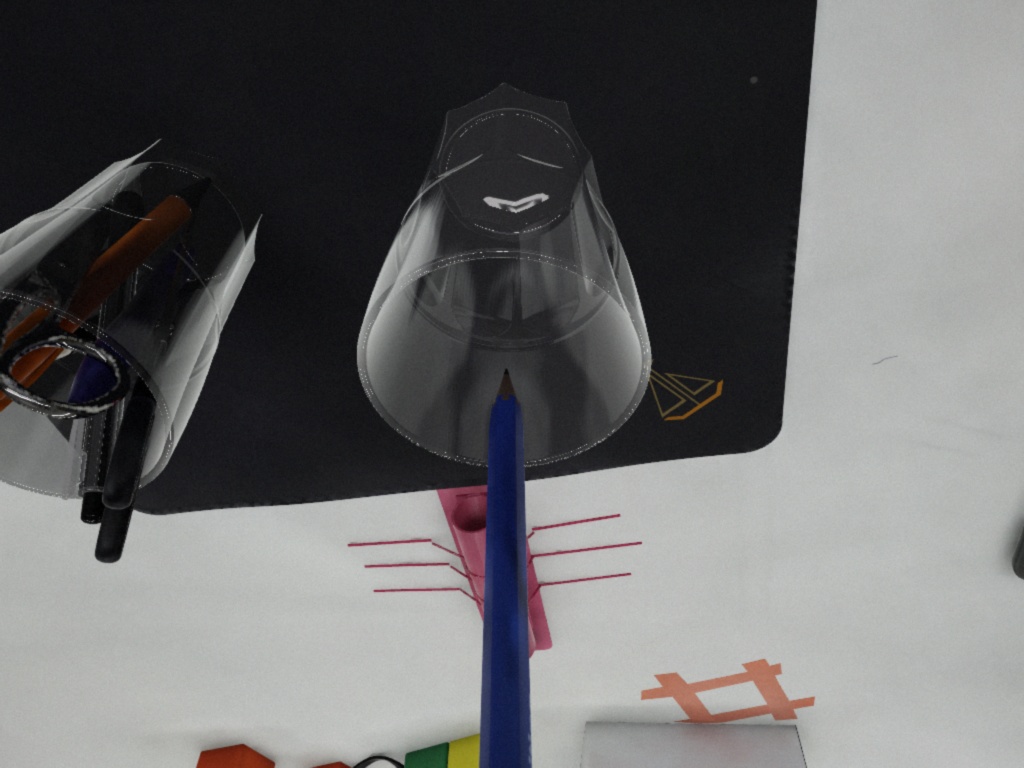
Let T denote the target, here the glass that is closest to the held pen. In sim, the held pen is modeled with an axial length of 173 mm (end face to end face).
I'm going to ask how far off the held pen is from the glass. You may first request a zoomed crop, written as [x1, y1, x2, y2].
[250, 100, 740, 590]
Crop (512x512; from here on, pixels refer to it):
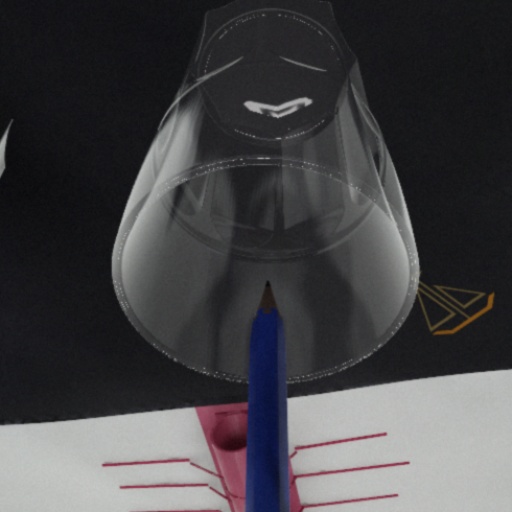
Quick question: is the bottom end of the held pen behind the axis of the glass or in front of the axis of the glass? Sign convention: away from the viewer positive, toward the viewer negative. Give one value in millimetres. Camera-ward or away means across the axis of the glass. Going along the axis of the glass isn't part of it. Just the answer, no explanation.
-5.7
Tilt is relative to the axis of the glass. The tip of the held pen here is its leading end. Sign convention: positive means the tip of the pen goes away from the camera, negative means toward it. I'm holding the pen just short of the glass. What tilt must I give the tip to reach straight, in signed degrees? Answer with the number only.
-7
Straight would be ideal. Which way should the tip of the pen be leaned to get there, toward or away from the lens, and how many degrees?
Toward the lens, 7°
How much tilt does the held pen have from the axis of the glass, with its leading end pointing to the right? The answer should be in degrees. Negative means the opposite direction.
-1
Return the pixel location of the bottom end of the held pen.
[267, 281]
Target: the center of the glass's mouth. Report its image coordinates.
[265, 286]
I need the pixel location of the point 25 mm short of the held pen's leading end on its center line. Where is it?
[267, 347]
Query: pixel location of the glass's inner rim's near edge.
[269, 165]
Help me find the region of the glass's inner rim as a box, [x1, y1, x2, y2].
[120, 166, 409, 380]
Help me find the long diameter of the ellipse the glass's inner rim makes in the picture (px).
290 px
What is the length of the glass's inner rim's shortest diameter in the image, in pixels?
213 px
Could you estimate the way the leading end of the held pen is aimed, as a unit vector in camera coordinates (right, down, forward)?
[0.00, -0.60, 0.80]
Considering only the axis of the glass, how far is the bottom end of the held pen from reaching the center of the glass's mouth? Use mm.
4.2 mm
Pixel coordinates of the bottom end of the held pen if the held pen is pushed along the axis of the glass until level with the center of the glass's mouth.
[268, 269]
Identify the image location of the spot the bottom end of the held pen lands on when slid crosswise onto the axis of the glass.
[264, 297]
